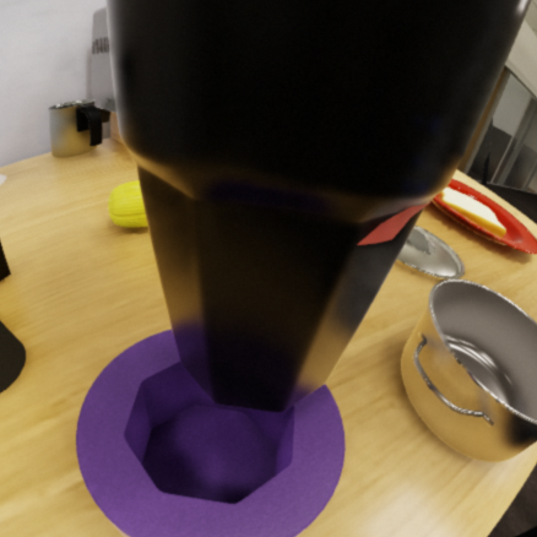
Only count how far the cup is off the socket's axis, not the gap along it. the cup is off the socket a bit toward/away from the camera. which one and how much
away, 19 mm
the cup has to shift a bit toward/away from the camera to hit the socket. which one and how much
toward, 19 mm
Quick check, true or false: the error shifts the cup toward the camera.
False
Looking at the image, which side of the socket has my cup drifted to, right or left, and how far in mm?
Right, 12 mm
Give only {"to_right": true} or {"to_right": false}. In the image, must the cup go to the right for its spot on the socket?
{"to_right": false}
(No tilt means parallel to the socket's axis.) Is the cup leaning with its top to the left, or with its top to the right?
Top to the left
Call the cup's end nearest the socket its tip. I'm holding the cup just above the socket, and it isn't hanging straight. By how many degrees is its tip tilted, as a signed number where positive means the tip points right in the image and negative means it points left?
2.7°
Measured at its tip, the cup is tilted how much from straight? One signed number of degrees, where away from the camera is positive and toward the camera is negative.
+2.8°
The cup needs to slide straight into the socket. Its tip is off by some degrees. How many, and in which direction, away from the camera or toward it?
2.8 degrees, away from the camera.
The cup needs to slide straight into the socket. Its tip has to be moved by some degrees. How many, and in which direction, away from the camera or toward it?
2.8 degrees, toward the camera.
